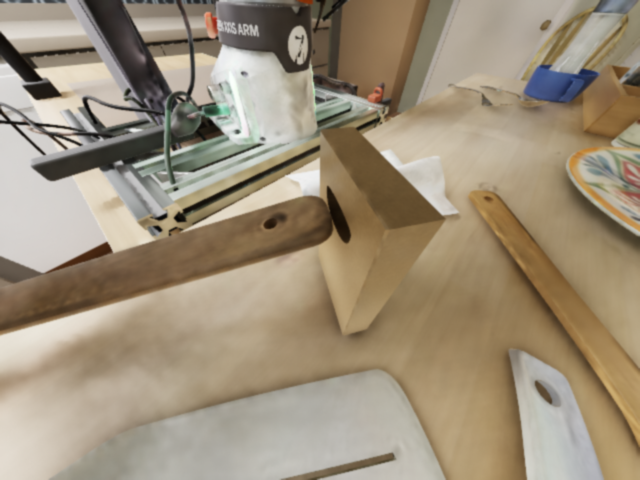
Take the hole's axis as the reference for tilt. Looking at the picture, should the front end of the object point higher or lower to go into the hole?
lower

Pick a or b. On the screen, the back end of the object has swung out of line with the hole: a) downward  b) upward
a

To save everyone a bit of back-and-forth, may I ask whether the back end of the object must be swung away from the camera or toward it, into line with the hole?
Toward

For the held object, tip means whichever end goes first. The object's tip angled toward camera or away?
toward
